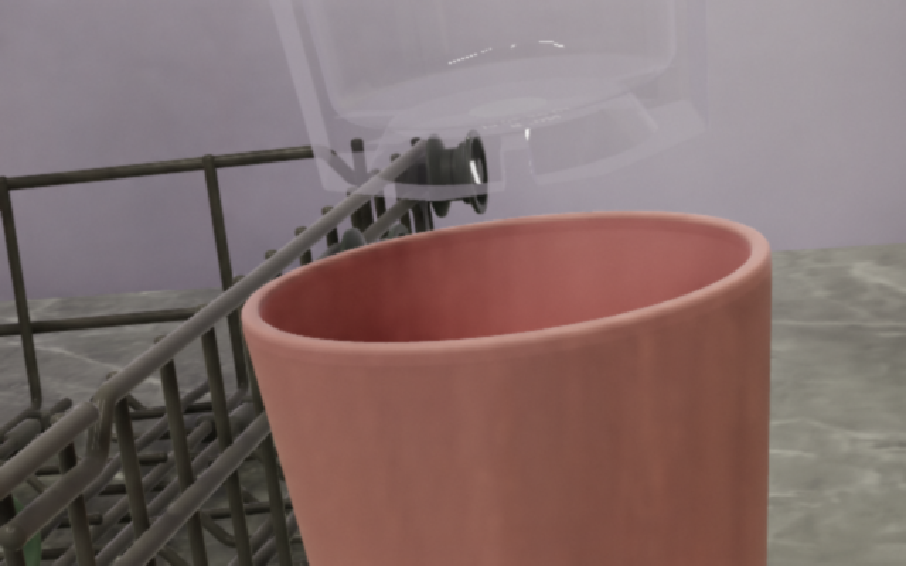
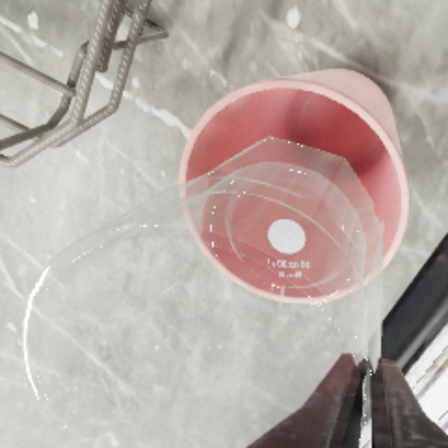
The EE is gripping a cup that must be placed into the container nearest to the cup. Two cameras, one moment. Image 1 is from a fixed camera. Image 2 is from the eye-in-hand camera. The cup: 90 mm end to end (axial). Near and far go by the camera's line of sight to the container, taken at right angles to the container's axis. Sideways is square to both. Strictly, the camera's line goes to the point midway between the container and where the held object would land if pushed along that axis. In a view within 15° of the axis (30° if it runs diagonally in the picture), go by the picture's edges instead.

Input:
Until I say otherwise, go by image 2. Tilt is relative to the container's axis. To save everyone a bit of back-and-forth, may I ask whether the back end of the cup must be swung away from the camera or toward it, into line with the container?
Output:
Toward
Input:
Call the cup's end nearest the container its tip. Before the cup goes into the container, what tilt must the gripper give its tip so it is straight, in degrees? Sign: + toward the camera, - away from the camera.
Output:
-4°
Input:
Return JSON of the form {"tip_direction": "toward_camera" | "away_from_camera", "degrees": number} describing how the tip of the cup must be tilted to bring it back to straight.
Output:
{"tip_direction": "away_from_camera", "degrees": 4}
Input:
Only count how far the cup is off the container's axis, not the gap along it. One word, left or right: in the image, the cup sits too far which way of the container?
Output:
right
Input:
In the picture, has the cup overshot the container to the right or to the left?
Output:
It has overshot to the right.
